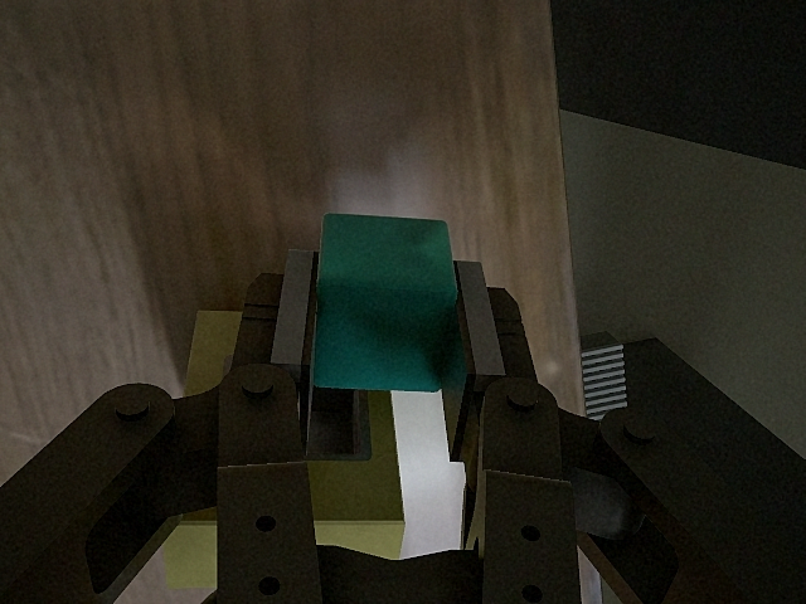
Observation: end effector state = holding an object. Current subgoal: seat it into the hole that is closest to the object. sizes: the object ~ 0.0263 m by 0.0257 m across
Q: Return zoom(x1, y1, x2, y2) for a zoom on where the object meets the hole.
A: zoom(110, 90, 610, 590)
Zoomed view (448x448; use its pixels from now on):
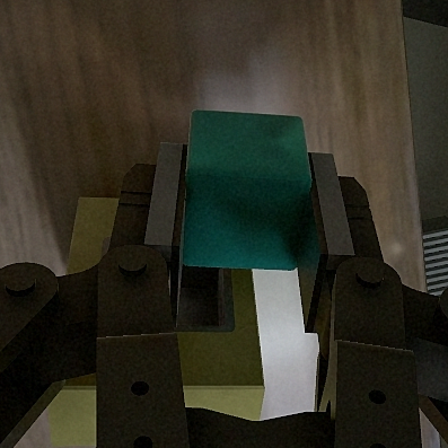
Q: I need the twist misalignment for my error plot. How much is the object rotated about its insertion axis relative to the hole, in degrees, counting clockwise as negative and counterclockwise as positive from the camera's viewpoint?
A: -3°
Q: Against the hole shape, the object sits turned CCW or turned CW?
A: CW
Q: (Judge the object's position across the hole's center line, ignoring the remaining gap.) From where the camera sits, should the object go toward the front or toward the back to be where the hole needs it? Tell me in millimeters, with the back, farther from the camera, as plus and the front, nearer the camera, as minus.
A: -7 mm
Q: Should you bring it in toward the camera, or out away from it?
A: In toward the camera
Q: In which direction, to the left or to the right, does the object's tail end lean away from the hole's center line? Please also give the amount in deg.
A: left, 1°
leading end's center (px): [239, 234]
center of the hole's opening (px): [165, 281]
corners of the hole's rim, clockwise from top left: [110, 241], [221, 244], [226, 325], [101, 324]
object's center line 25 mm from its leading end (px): [248, 147]
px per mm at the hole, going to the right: 4.2
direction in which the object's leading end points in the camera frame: [-0.10, 0.79, 0.60]
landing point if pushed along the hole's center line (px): [234, 267]
